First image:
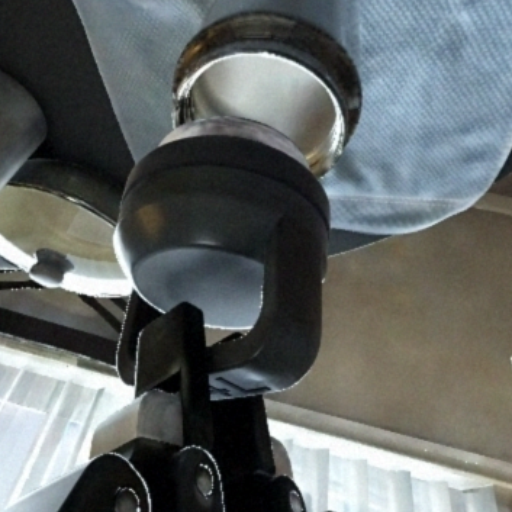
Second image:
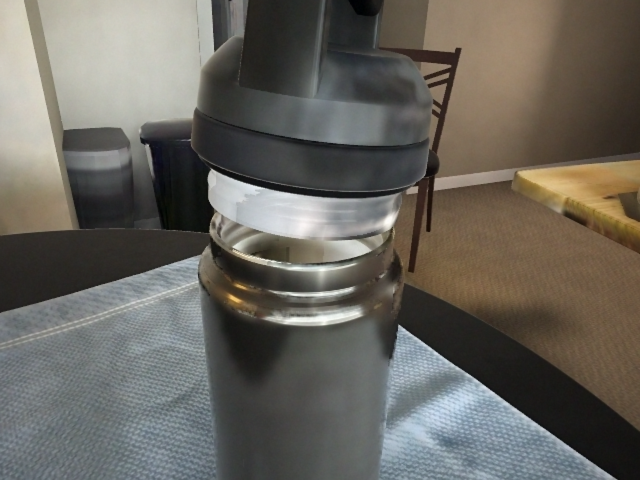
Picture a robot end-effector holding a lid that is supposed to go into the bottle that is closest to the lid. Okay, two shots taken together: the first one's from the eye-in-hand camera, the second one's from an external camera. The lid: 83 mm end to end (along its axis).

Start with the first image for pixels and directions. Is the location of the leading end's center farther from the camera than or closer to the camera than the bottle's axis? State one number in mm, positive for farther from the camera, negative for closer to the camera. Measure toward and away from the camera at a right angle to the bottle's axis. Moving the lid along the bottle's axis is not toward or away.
15.9

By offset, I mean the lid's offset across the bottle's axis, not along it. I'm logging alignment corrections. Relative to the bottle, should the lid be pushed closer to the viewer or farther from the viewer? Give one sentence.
It should be pushed closer to the viewer.

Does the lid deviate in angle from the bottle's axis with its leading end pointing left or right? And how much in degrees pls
left, 5°

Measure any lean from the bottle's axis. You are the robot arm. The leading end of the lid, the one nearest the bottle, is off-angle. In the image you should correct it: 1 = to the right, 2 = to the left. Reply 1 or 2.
1

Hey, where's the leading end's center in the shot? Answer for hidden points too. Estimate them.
[230, 181]

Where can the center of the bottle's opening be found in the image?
[255, 134]

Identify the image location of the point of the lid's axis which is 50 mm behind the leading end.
[214, 287]

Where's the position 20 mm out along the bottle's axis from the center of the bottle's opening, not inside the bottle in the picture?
[247, 166]

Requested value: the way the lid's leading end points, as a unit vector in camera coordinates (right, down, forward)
[0.12, -0.73, 0.67]

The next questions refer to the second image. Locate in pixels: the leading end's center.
[304, 201]

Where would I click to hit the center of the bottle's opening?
[302, 220]

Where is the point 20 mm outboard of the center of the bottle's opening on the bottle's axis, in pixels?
[303, 173]

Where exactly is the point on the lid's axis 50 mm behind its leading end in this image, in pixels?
[321, 53]

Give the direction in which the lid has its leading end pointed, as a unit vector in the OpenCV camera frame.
[-0.13, 0.91, 0.41]

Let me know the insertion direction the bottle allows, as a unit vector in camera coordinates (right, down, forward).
[-0.04, 0.90, 0.44]

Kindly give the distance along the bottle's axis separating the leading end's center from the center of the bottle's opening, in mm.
15.0 mm

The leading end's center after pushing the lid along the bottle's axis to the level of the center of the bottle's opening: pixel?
[303, 238]

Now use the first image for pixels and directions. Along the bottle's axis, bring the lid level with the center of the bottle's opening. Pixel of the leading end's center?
[237, 158]
